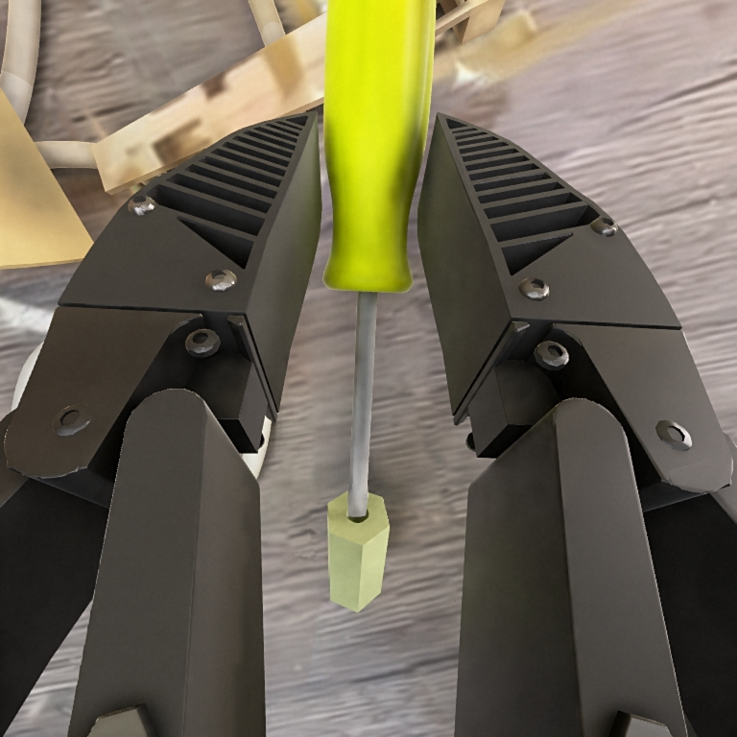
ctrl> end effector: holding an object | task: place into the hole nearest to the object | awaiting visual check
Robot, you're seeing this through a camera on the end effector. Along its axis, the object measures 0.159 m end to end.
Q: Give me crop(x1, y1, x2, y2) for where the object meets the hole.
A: crop(300, 420, 420, 540)
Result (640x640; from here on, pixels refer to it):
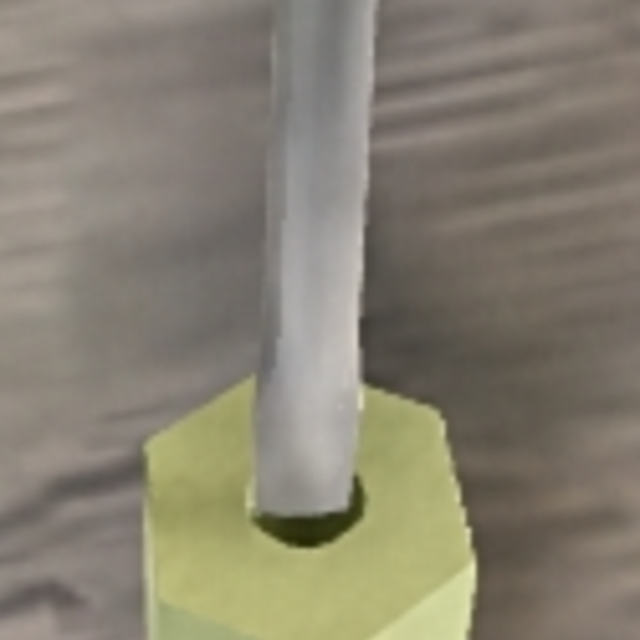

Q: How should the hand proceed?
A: Tilt the object's tail end 19 degrees closer to the camera, pivoting on its leading end. Move the object 1.6 mm farther from the camera. Then slide it straight in.
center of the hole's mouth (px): [306, 500]
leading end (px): [301, 510]
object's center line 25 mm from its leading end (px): [321, 126]
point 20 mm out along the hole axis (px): [319, 273]
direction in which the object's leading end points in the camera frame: [-0.05, 0.97, 0.22]
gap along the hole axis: 1.2 mm
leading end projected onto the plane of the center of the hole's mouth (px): [300, 523]
